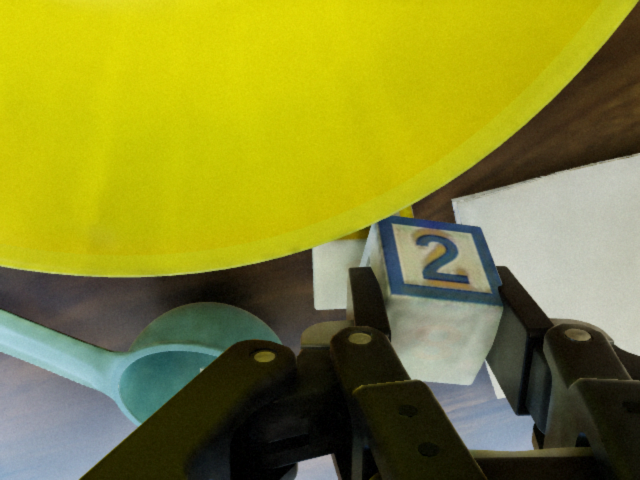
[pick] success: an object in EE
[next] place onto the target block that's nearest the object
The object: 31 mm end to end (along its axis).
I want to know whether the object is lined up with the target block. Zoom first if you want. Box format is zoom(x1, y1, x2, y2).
zoom(280, 90, 590, 400)
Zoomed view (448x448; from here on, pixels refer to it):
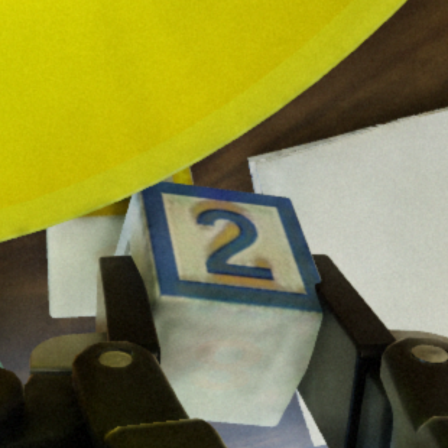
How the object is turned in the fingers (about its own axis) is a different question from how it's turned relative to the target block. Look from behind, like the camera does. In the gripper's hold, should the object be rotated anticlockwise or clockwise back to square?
It should be rotated anticlockwise by 9 degrees.
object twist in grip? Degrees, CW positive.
+9°
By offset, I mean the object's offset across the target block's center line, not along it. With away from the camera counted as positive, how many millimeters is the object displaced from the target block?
-5.7 mm
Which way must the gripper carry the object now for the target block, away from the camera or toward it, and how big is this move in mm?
Away from the camera, 5.7 mm.
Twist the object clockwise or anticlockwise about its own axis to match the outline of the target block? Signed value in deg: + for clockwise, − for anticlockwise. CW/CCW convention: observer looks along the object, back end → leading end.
-11
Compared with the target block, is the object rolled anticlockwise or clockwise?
Clockwise
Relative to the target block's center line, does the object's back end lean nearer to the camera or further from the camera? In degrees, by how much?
3° nearer
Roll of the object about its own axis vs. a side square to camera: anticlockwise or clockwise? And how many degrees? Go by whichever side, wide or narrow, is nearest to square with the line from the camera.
24° clockwise
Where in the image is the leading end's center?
[193, 245]
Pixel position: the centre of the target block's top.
[121, 269]
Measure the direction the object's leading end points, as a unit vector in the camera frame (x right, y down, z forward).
[-0.03, -0.65, 0.76]
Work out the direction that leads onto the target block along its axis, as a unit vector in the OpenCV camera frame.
[-0.05, -0.68, 0.73]
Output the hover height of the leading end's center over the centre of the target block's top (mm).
2.4
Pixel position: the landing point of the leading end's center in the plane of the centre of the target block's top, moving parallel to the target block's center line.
[191, 236]
